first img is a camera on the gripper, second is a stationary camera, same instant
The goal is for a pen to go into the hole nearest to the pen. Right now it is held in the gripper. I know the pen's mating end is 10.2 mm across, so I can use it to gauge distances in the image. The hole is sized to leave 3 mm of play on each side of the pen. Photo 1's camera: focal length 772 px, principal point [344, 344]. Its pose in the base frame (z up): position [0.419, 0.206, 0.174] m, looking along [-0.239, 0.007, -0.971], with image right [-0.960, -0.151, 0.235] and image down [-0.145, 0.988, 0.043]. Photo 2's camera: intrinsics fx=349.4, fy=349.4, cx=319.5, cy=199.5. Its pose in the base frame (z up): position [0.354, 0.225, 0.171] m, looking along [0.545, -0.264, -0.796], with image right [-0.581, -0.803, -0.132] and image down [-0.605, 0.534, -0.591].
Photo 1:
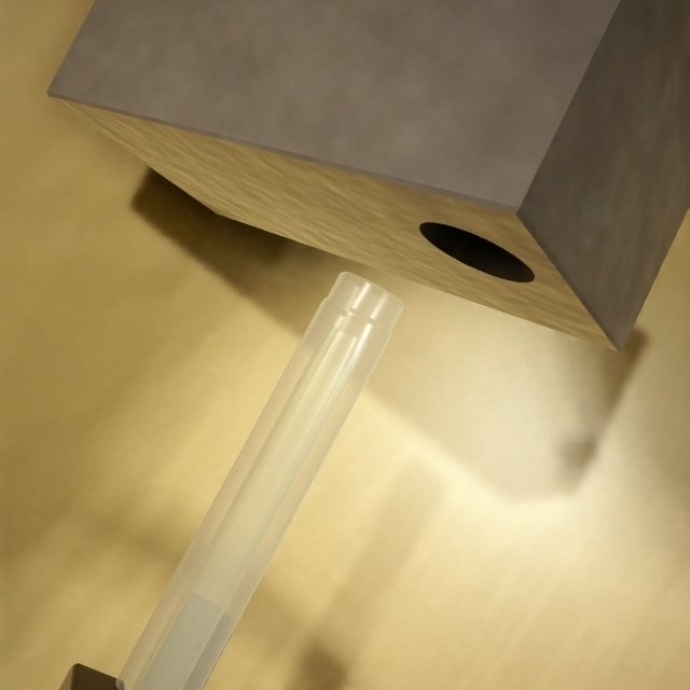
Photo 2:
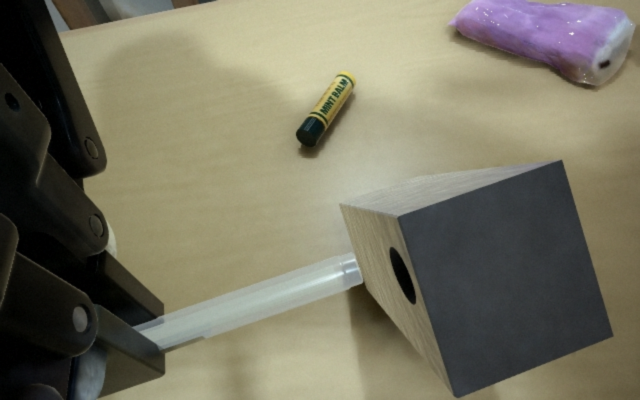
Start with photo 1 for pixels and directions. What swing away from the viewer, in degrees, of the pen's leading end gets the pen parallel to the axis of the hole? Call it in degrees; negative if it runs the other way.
1

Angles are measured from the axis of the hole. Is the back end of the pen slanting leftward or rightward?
It slants leftward.

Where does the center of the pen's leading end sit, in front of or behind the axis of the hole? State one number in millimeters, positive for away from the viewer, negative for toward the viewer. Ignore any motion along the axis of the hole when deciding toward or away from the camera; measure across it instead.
2.5

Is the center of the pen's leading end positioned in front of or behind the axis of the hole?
Behind

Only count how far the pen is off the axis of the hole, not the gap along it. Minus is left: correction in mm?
10.0 mm

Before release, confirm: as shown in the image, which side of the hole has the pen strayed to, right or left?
Left
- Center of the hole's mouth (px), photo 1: [475, 253]
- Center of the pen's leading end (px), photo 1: [373, 287]
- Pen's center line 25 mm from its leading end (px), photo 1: [282, 455]
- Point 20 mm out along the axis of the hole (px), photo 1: [408, 392]
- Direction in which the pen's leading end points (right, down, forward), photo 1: [0.47, -0.88, 0.04]
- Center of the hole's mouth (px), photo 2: [401, 275]
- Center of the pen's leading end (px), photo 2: [358, 267]
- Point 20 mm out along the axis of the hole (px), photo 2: [332, 300]
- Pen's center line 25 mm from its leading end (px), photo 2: [277, 294]
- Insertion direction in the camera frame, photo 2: [0.94, -0.32, 0.08]
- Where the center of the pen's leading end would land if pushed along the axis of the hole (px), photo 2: [387, 256]
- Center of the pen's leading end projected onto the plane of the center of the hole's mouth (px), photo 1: [404, 224]

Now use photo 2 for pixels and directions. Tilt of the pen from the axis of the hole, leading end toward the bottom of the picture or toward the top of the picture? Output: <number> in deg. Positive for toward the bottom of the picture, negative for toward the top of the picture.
1

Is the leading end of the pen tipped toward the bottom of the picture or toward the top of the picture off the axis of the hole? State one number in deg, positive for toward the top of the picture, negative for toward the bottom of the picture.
-1
